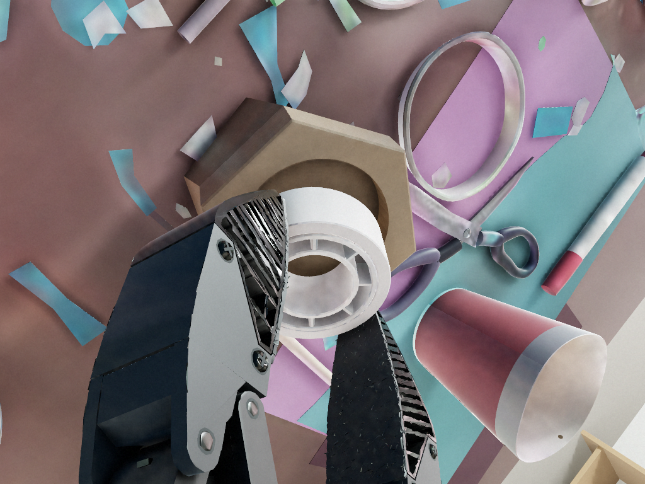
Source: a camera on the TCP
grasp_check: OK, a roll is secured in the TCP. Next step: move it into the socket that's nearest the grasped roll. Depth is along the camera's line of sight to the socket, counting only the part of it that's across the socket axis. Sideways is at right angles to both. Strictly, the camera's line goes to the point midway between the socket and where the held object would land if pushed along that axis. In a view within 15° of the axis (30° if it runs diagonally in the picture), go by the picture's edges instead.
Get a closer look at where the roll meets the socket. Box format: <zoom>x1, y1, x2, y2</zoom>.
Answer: <zoom>150, 80, 500, 430</zoom>
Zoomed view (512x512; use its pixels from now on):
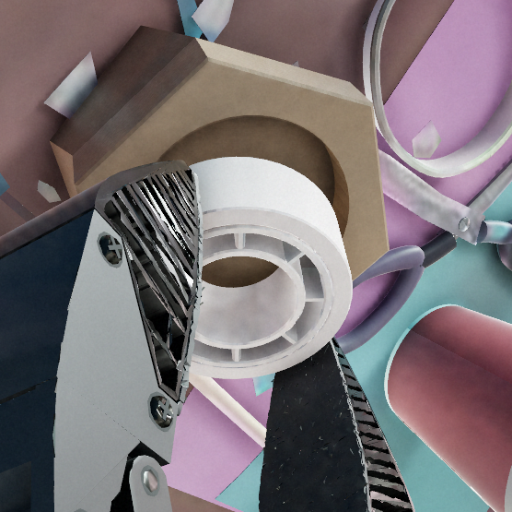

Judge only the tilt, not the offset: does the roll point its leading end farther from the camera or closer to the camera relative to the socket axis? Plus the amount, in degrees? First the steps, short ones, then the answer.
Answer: Leading end at [234, 246]
20 mm back along its center line: [238, 301]
If it were straight, that would be at [252, 289]
The difference has a component of 6.5 px farther from the camera
At about 3.64 px/mm, that's 6.5 / 3.64 = 1.8 mm
Its tail end leans asin(1.8 / 20) = 5° that way, so its leading end points closer to the camera
So: 5 degrees closer

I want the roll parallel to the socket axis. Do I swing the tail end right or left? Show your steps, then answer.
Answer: Leading end at [234, 246]
20 mm back along its center line: [238, 301]
If it were straight, that would be at [252, 289]
The difference has a component of 17.3 px left
At about 4.44 px/mm, that's 17.3 / 4.44 = 3.9 mm
Its tail end leans asin(3.9 / 20) = 11° that way, so its leading end points right
So: Right
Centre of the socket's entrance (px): [244, 220]
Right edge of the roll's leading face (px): [335, 215]
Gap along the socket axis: 12.3 mm
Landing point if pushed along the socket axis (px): [224, 223]
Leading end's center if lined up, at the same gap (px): [254, 243]
